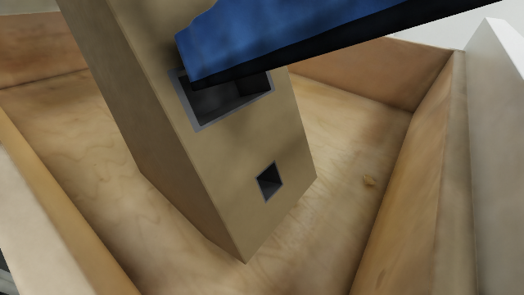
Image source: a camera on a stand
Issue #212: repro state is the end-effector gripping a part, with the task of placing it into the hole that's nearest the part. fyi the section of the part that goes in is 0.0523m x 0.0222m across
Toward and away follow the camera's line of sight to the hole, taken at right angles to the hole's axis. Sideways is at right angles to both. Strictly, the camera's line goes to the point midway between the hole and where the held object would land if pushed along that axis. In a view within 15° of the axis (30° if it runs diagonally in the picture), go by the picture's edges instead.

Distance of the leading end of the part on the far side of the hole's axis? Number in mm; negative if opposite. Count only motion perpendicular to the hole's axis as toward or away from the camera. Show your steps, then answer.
Leading end at (225, 58), hole at (232, 82)
Gap along the axis ≈ 2.1 mm
Pushed straight in, it lands at (222, 59)
Its miss has a component of 0.2 px to the near side
Scale that way ≈ 1.5 px/mm
Offset = 0.2 / 1.5 = 0.1 mm
Final answer: -0.1

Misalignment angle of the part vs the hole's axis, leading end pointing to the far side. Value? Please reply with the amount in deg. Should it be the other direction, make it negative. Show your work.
If it were straight, the part would be seen about 40° from end-on
It's seen about 40° from end-on
Its tail end leans 40 - 40 = 0°
Final answer: 0

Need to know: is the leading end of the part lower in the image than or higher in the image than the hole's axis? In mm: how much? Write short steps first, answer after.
Leading end at (225, 58), hole at (232, 82)
Gap along the axis ≈ 2.1 mm
Pushed straight in, it lands at (222, 59)
Its miss has a component of 25.1 px toward the top of the picture
Scale that way ≈ 2.08 px/mm
Offset = 25.1 / 2.08 = 12.1 mm
Final answer: higher, 12.1 mm

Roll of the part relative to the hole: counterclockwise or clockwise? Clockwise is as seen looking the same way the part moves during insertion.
clockwise

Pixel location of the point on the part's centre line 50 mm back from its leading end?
(314, 18)

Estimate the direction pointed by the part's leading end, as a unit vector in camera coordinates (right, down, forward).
[-0.72, -0.04, 0.70]

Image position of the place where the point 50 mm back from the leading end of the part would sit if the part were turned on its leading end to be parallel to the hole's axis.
(313, 16)
